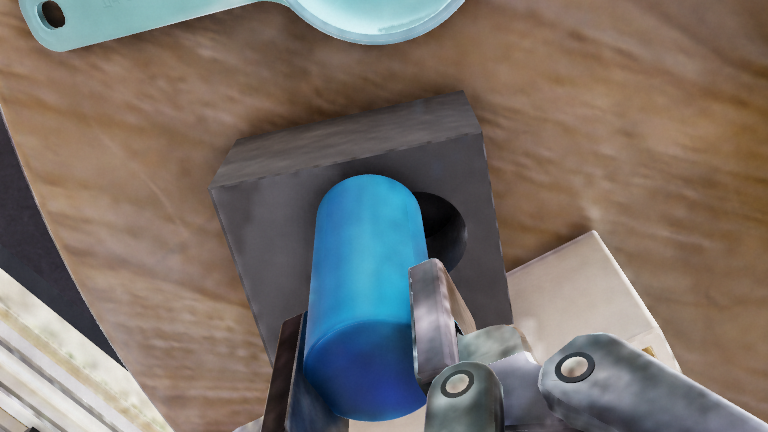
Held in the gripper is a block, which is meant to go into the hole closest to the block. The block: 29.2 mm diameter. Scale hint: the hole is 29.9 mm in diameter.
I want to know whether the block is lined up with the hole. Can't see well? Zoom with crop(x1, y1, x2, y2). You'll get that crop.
crop(190, 40, 550, 400)
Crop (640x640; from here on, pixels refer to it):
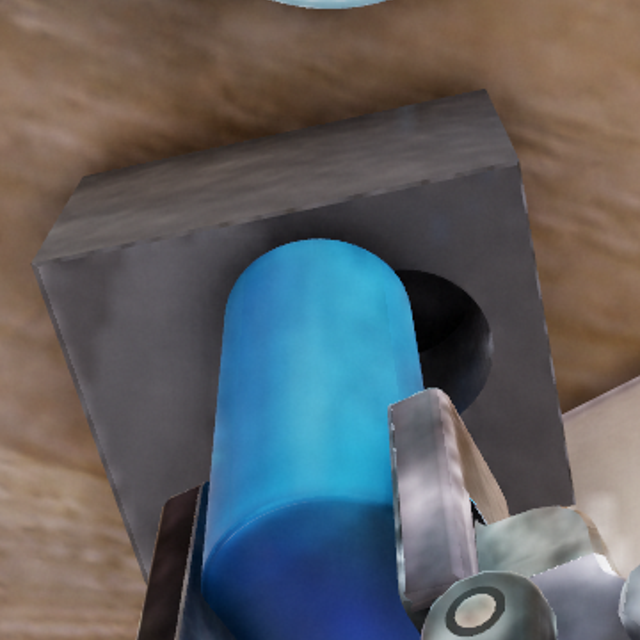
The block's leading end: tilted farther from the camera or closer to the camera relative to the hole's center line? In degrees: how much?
Closer, 7 degrees
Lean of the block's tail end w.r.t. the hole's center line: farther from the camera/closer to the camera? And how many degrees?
Farther, 7 degrees
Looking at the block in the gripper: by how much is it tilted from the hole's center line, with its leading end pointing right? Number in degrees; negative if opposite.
-1
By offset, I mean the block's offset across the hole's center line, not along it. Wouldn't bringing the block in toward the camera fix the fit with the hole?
No
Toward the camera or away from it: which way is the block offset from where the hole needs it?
Toward
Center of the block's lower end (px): (318, 319)
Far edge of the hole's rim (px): (403, 434)
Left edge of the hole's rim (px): (308, 359)
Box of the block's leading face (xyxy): [225, 237, 410, 394]
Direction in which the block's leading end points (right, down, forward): [-0.04, -0.52, 0.85]
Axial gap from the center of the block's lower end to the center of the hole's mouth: 2.1 mm
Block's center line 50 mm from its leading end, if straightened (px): (314, 496)
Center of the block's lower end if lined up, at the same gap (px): (401, 360)
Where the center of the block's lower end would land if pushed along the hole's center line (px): (318, 313)
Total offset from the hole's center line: 15.1 mm
